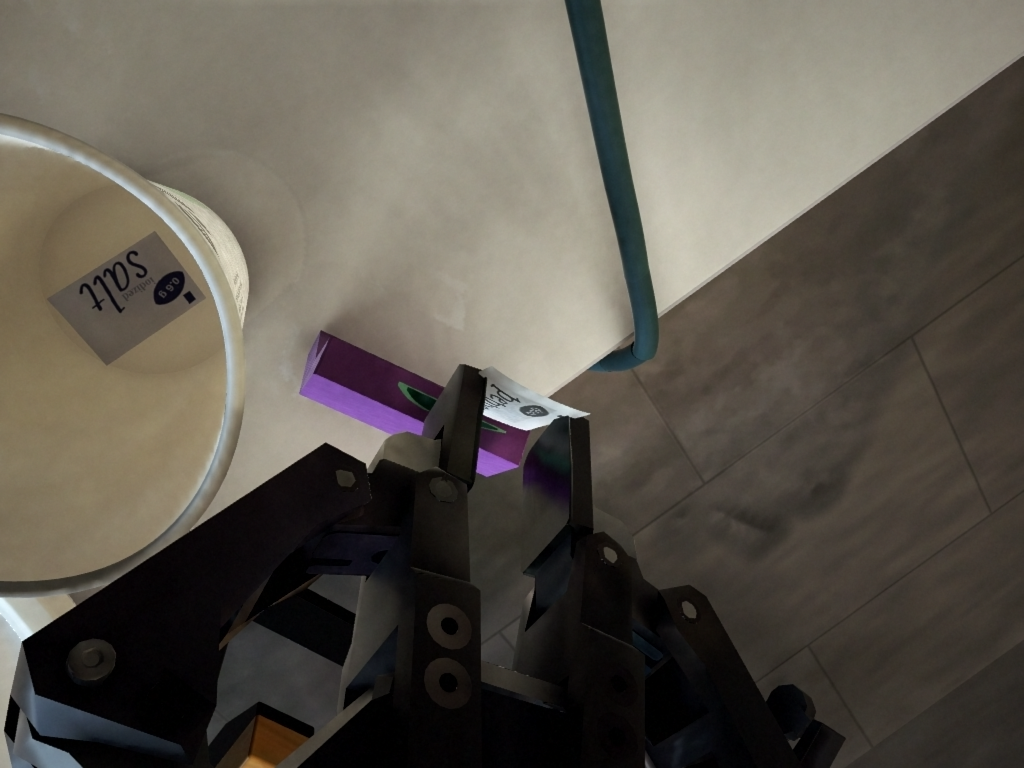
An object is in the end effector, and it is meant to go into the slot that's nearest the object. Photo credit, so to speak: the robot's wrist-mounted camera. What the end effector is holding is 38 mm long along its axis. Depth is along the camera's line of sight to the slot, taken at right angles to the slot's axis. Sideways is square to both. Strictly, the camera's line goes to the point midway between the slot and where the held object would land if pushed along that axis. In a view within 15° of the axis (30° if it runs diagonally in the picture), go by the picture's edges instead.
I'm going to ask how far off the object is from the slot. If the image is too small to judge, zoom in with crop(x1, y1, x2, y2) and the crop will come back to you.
crop(350, 290, 610, 550)
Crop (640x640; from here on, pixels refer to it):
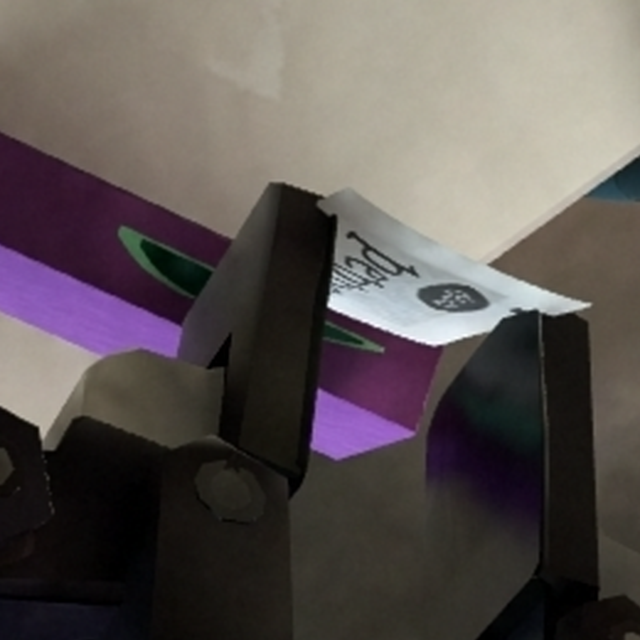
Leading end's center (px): [330, 303]
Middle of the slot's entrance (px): [249, 304]
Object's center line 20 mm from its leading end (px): [398, 279]
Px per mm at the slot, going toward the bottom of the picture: 9.0
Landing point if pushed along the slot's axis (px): [321, 307]
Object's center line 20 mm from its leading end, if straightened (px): [403, 264]

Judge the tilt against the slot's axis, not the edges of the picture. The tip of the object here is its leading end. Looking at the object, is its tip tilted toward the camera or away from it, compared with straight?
away

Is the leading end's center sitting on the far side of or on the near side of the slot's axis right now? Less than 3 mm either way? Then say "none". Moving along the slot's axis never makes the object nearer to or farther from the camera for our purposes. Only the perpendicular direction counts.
Far side

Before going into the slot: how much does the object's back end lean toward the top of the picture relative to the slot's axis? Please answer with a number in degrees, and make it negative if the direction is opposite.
-3

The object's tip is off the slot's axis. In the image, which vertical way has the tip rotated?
Up
